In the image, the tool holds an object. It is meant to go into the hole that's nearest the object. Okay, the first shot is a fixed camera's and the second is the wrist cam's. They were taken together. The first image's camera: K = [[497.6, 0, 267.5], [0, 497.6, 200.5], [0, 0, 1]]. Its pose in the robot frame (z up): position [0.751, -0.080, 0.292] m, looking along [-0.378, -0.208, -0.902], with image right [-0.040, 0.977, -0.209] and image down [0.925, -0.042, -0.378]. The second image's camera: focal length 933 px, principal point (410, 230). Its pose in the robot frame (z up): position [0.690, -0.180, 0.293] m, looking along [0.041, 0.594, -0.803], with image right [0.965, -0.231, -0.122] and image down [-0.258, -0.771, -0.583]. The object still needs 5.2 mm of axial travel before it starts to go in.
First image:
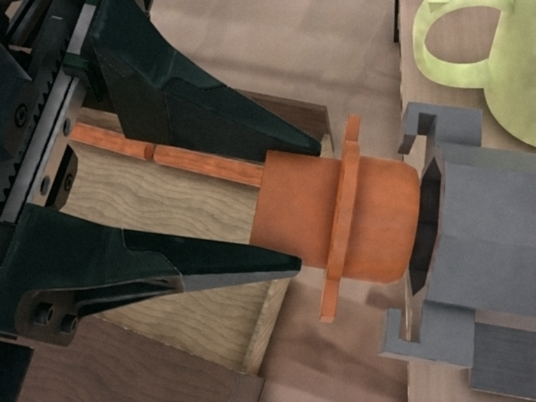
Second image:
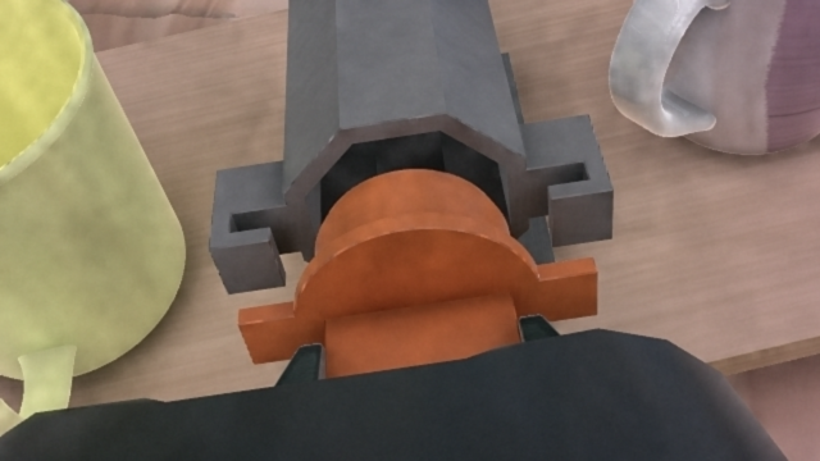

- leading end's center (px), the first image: (405, 224)
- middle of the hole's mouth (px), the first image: (423, 226)
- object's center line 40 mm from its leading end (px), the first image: (277, 205)
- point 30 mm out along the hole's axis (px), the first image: (324, 212)
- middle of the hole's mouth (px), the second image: (410, 212)
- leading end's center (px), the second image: (411, 237)
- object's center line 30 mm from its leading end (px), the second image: (424, 354)
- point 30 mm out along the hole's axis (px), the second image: (422, 328)
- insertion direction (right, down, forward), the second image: [-0.07, -0.71, 0.70]
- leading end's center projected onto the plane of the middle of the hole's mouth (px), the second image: (409, 219)
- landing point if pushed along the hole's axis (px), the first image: (422, 227)
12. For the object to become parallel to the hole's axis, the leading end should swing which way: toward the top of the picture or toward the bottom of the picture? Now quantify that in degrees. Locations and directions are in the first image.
up, 1 degree
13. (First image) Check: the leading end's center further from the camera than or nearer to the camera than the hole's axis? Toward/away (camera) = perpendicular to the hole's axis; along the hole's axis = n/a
further
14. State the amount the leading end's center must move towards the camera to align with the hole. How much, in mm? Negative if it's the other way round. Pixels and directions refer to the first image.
1.9
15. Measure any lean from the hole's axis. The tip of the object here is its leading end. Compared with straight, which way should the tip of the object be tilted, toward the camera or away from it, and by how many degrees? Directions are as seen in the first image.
Toward the camera, 2°
